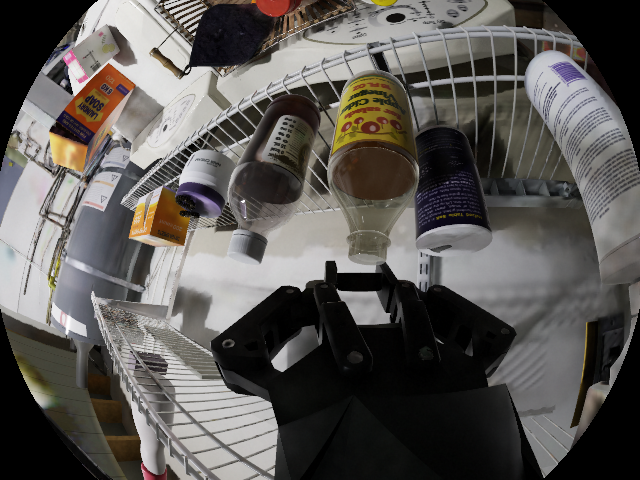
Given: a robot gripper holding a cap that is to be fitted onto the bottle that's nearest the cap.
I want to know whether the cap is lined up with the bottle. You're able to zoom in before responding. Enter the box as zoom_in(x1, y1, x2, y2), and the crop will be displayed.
zoom_in(290, 220, 390, 320)
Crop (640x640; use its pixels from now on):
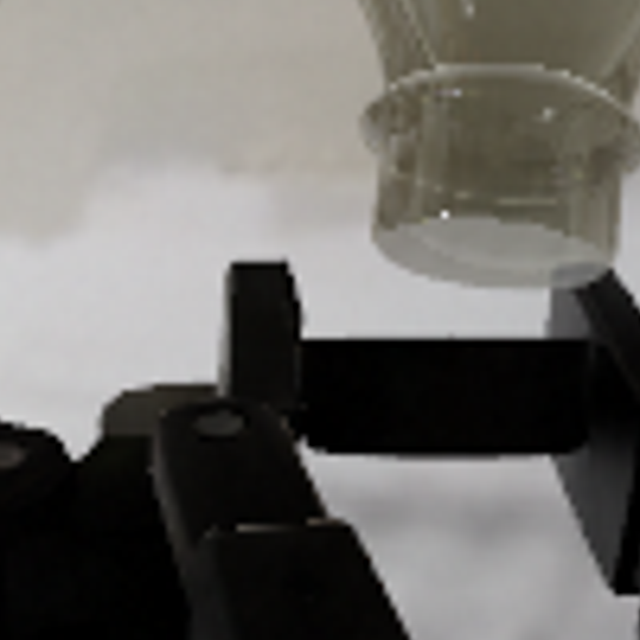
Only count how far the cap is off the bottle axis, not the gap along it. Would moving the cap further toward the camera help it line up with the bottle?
Yes
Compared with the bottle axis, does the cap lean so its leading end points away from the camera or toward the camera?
toward
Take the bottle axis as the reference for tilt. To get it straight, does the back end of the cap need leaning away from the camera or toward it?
Toward the camera
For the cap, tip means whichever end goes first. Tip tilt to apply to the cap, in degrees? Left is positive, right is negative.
-6°
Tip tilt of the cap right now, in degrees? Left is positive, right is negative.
+6°
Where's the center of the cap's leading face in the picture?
[446, 339]
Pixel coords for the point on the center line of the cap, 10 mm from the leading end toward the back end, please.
[445, 435]
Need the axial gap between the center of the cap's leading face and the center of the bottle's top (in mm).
6.2 mm
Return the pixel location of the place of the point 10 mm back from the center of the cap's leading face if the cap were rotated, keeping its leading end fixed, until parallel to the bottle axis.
[434, 433]
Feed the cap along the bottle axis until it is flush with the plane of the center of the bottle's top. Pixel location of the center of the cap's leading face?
[452, 282]
